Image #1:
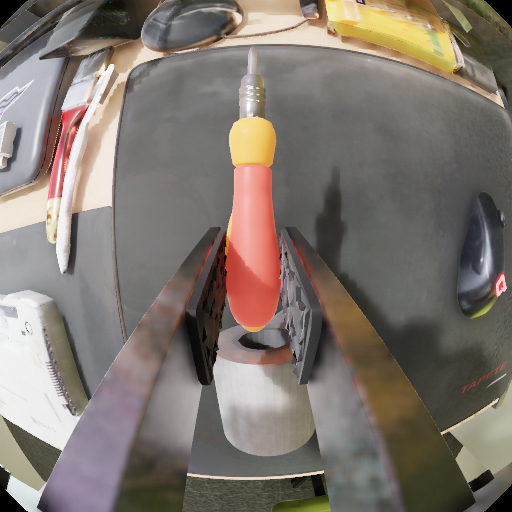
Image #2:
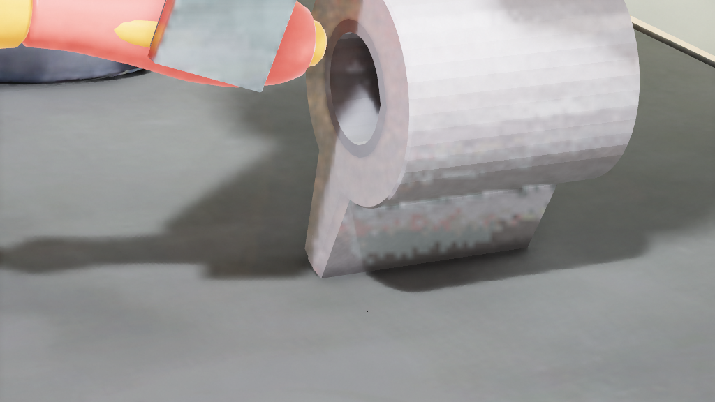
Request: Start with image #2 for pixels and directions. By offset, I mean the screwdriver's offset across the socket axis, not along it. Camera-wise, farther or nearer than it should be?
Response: Nearer
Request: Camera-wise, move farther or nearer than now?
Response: Farther
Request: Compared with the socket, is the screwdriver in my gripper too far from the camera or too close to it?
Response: It's too close to the camera.
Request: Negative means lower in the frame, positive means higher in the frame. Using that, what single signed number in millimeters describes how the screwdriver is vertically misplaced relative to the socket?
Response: +10 mm
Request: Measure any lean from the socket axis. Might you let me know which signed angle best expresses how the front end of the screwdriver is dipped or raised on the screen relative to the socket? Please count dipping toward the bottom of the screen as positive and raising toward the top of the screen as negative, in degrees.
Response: +11°
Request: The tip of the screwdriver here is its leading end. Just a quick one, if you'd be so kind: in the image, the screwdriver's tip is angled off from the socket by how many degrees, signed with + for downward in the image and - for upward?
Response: +11°
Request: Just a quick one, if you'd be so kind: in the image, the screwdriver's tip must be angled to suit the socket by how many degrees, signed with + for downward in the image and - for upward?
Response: -11°
